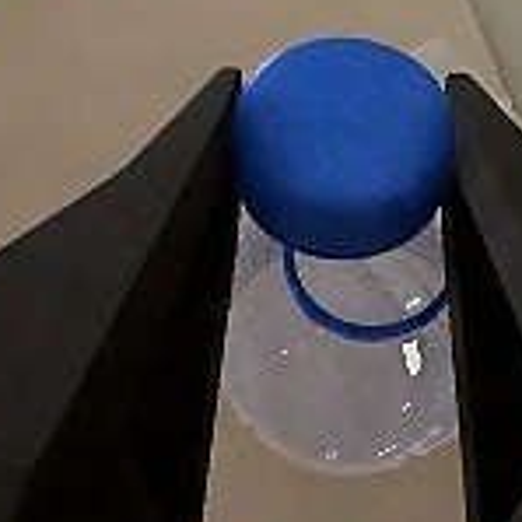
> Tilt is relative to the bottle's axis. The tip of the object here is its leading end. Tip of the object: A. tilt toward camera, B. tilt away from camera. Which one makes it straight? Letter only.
B
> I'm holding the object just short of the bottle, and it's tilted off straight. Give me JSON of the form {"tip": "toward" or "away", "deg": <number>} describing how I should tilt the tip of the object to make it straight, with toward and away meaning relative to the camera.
{"tip": "away", "deg": 9}
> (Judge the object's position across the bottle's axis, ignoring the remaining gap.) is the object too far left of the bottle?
yes
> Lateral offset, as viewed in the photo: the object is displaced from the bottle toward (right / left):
Left
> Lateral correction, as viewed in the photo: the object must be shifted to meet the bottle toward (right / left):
Right
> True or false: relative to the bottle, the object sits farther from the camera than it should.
True
